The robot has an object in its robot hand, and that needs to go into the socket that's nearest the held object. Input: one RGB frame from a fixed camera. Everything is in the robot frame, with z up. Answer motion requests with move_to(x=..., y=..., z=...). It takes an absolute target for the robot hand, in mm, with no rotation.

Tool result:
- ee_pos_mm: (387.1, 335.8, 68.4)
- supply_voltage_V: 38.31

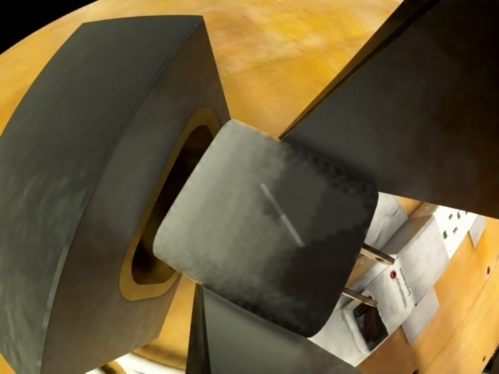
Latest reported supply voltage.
38.31 V
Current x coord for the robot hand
387.1
